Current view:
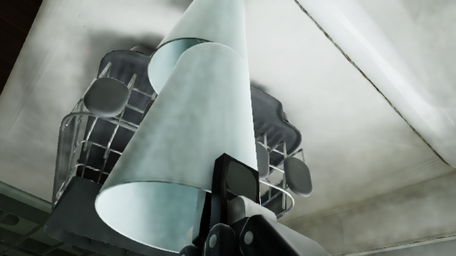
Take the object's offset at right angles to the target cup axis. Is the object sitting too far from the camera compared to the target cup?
No

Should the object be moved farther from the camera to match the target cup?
Yes

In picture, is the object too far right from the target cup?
Yes
